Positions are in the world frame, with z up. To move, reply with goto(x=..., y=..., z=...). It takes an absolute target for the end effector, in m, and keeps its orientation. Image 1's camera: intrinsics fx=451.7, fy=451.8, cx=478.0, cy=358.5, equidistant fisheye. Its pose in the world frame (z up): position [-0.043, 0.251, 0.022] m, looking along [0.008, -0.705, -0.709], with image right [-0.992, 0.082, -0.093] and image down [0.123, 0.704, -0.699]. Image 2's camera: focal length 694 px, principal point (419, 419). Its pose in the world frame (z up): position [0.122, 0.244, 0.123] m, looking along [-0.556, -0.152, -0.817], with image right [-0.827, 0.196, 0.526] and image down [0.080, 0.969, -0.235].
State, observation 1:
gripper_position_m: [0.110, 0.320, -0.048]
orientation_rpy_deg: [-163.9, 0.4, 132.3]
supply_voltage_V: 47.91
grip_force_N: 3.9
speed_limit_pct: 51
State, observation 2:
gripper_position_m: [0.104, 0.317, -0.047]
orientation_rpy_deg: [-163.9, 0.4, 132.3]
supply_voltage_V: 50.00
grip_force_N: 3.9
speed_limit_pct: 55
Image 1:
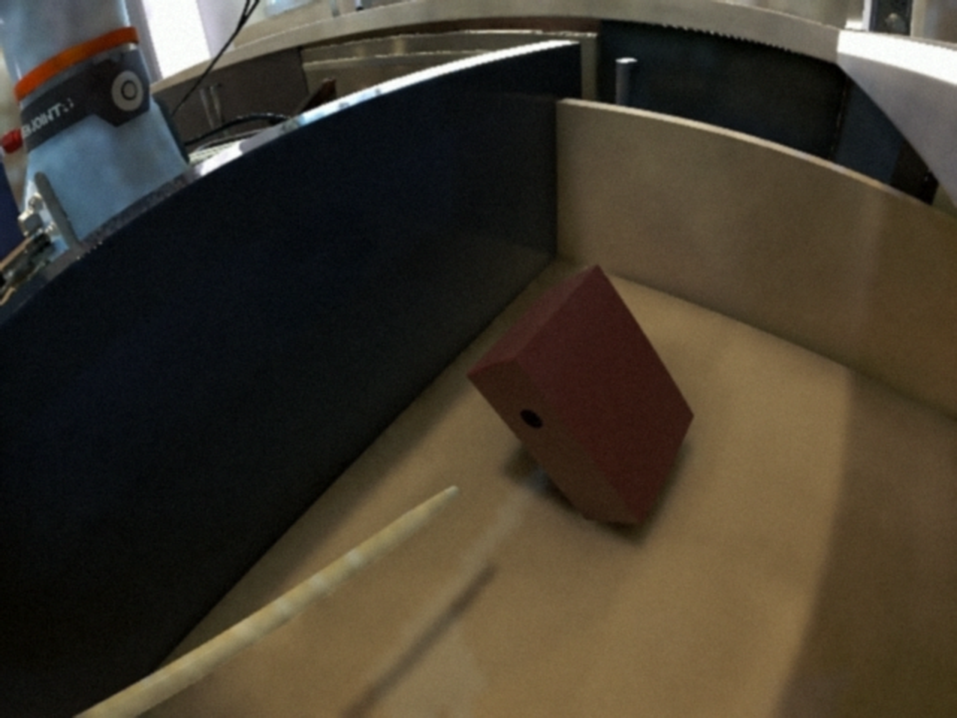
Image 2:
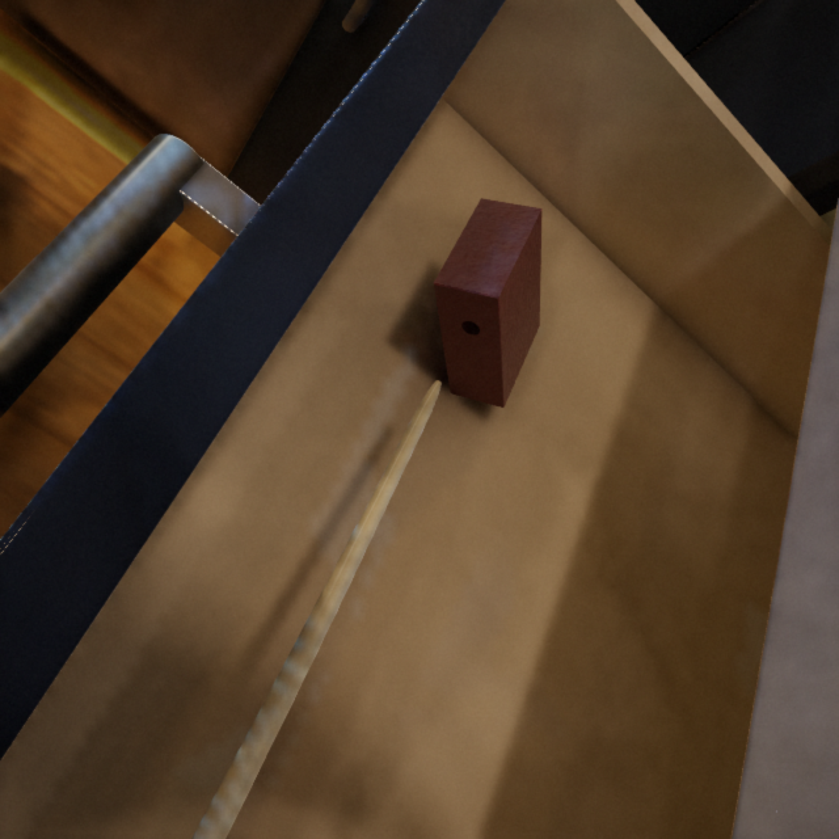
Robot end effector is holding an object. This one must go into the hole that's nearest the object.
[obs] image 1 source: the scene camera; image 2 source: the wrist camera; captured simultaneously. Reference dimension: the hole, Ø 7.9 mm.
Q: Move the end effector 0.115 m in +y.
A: goto(x=0.104, y=0.432, z=-0.047)

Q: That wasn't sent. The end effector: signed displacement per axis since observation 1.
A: [-0.006, -0.003, 0.001]

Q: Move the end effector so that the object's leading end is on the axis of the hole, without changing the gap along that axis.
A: goto(x=0.102, y=0.319, z=-0.050)
